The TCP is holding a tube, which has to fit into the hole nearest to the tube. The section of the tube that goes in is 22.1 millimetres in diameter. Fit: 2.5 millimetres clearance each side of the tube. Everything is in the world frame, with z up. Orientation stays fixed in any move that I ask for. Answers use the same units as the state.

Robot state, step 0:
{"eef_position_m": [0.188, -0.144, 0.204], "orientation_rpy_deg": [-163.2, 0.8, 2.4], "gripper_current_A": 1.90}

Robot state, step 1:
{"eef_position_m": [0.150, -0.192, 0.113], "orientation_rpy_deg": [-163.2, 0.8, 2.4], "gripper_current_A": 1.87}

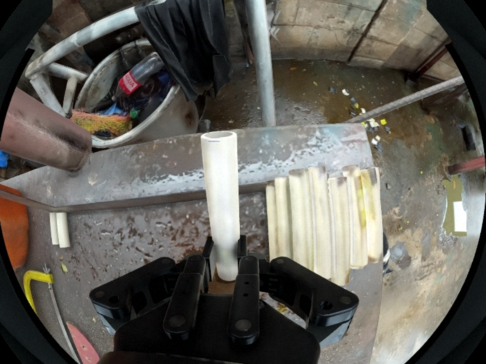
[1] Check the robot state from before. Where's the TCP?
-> [0.150, -0.192, 0.113]
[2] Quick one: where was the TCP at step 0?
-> [0.188, -0.144, 0.204]
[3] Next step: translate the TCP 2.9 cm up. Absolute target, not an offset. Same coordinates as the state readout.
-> [0.150, -0.192, 0.142]
